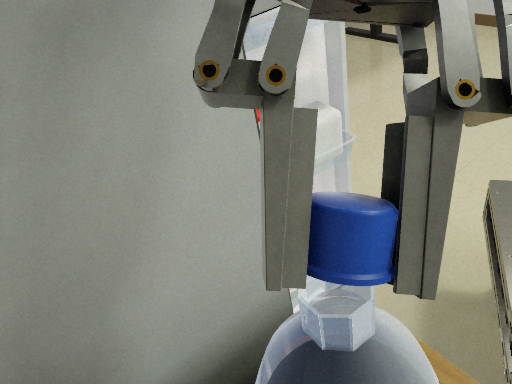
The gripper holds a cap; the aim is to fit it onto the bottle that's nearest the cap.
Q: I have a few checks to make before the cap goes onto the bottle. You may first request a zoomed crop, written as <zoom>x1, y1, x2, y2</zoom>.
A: <zoom>210, 140, 430, 360</zoom>
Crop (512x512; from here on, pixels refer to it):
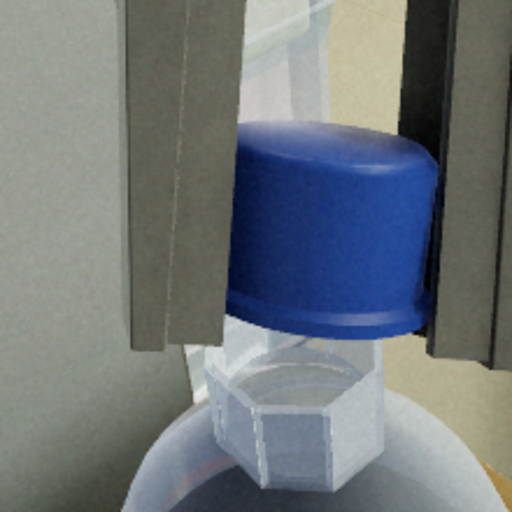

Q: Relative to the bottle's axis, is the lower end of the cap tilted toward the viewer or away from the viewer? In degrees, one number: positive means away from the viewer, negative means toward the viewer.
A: -29

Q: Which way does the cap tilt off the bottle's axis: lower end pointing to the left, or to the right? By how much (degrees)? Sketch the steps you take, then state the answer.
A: Lower end at [308, 293]
20 mm back along its center line: [323, 159]
If it were straight, that would be at [301, 191]
The difference has a component of 25.7 px to the right
At about 7.43 px/mm, that's 25.7 / 7.43 = 3.5 mm
Its tail end leans asin(3.5 / 20) = 10° that way, so its lower end points to the left
So: Left, 10°
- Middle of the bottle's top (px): [292, 340]
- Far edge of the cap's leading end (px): [294, 256]
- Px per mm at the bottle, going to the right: 6.7
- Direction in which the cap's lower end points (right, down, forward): [-0.07, 0.98, 0.18]
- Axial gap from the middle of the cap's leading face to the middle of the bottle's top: 9.1 mm
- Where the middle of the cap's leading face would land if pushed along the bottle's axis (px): [311, 334]
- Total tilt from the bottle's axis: 30°
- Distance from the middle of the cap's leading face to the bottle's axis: 3.1 mm
